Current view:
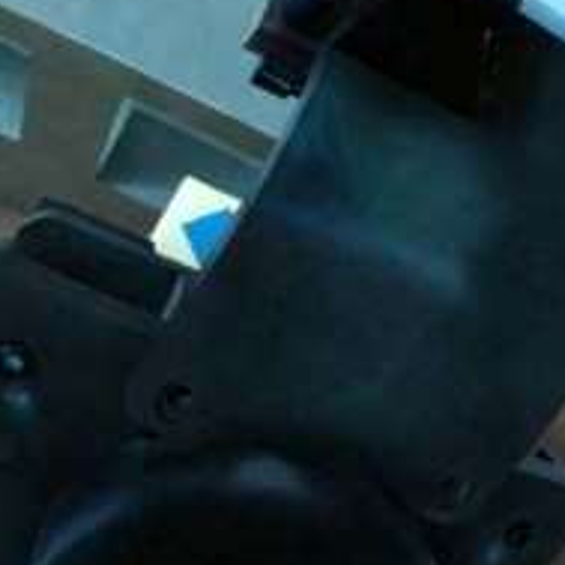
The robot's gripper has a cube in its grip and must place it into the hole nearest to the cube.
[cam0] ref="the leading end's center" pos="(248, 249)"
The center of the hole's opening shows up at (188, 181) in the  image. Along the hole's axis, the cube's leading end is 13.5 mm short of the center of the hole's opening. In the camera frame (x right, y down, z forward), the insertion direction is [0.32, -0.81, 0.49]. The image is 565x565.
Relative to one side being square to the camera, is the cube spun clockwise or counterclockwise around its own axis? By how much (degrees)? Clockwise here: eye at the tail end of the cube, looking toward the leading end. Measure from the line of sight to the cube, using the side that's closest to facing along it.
Clockwise, 11.2 degrees

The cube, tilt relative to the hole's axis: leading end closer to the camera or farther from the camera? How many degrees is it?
Closer, 1.7 degrees

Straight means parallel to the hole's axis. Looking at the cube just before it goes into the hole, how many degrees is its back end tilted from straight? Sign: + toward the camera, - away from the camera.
-1.7°

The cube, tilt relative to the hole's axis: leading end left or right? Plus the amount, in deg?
Left, 0.4 degrees

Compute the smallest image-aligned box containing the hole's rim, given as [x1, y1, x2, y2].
[94, 94, 305, 248]

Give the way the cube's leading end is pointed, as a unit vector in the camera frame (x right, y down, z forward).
[0.32, -0.83, 0.46]

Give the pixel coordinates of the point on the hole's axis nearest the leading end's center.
(171, 221)
